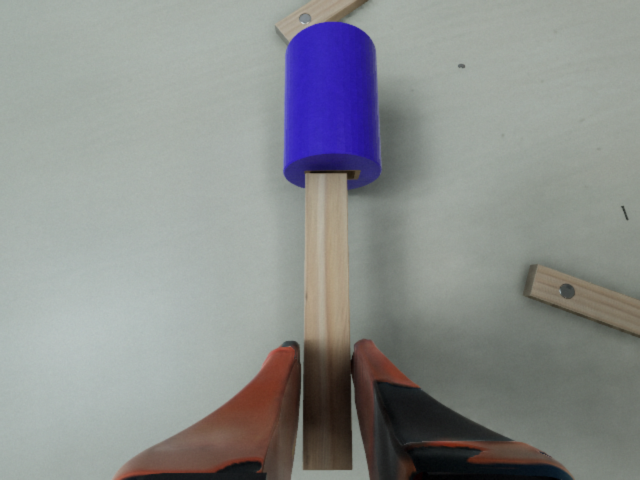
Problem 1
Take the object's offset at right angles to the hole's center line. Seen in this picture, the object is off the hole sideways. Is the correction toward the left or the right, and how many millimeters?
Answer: Toward the right, 2.6 mm

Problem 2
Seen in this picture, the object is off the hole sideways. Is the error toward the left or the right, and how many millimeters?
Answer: Toward the left, 2.6 mm

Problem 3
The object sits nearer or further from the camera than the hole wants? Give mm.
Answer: Nearer, 6.4 mm.
